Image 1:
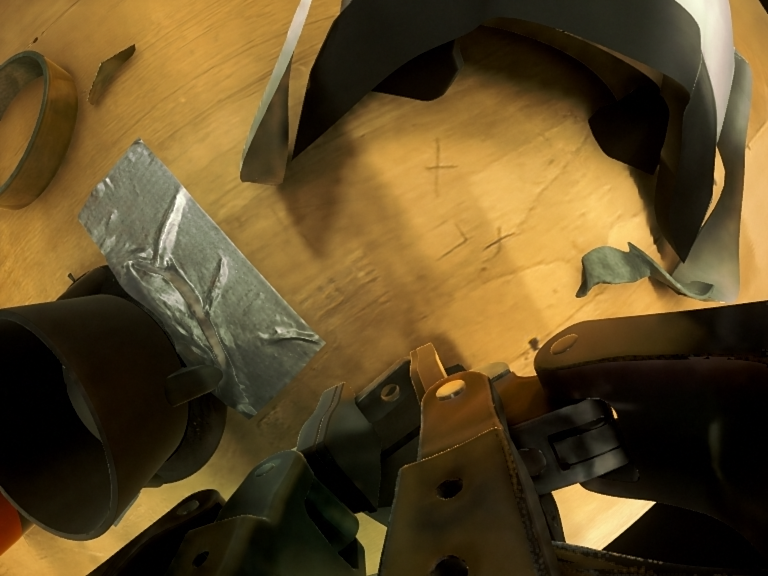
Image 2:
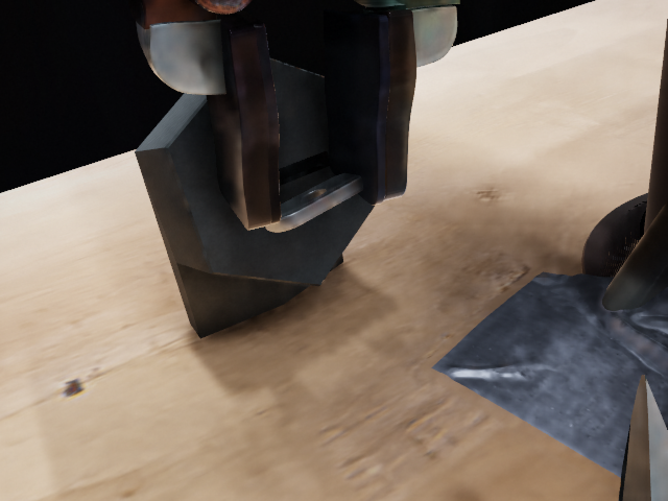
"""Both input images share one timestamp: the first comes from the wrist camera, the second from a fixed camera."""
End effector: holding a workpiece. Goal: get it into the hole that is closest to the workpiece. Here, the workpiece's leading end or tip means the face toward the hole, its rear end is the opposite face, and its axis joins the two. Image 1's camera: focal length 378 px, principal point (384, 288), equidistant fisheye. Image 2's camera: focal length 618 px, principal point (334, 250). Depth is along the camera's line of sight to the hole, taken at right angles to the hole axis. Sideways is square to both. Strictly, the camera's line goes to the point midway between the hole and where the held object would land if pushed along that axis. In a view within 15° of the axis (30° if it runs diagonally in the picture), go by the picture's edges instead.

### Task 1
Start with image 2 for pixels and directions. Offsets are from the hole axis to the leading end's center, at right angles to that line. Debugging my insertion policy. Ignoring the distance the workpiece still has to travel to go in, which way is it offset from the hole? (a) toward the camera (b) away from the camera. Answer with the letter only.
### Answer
a
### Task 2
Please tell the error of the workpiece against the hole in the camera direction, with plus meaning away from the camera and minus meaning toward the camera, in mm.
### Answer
-1.3 mm
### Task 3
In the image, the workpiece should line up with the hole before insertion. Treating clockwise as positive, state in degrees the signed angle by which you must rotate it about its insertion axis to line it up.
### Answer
+4.8°
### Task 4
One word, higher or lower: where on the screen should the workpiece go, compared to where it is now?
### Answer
higher
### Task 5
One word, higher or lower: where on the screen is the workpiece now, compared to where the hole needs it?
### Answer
lower
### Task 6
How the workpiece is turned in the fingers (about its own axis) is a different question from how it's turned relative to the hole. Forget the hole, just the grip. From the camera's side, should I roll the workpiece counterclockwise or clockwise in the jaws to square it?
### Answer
clockwise
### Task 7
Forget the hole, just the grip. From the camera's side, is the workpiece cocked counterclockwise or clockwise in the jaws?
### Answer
counterclockwise
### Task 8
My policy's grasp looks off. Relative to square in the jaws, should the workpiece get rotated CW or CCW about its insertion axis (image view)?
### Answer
CW
